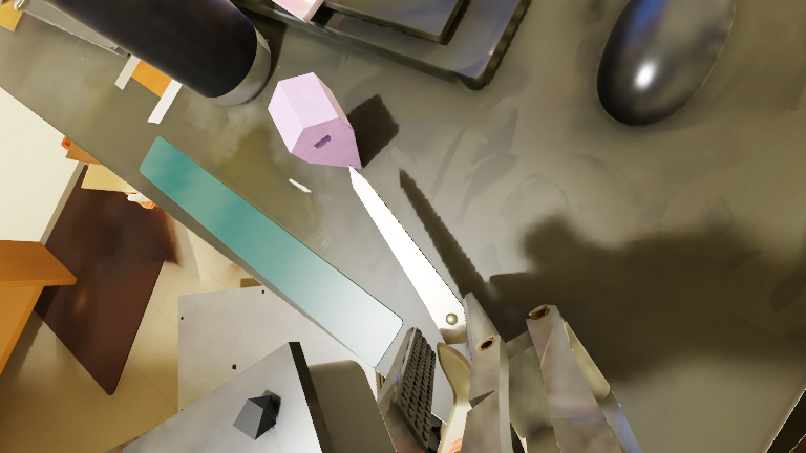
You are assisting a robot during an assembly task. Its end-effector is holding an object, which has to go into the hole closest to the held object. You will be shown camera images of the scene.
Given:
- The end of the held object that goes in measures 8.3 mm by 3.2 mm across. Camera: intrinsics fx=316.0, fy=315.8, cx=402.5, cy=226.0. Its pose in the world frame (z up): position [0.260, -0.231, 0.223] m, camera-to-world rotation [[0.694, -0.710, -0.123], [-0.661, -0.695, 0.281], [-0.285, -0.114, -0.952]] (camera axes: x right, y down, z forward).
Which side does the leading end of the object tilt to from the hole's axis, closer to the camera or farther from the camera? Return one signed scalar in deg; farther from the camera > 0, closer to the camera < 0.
-7
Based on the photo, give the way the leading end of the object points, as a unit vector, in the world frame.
[0.25, 0.96, 0.13]
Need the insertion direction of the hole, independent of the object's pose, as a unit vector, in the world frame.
[0.24, 0.97, 0.00]
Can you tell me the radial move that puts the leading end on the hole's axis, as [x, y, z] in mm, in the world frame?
[-7.3, 1.8, 1.2]
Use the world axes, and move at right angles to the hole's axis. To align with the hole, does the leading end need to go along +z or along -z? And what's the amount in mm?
+z, 1.2 mm
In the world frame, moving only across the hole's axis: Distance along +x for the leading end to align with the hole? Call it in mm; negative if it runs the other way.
-7.3
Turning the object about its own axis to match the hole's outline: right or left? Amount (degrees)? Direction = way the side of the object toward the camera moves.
Can't tell exactly from this view: probably between 26° left and 6° right. A closer look or another angle would help.
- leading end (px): (349, 164)
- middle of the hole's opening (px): (323, 142)
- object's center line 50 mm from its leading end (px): (389, 234)
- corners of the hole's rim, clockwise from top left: (313, 145), (327, 134), (333, 138), (318, 149)
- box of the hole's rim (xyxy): [313, 134, 333, 149]
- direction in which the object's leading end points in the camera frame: [-0.50, -0.86, 0.12]
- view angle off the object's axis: 69°
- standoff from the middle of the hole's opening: 22.7 mm
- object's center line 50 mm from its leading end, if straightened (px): (387, 234)
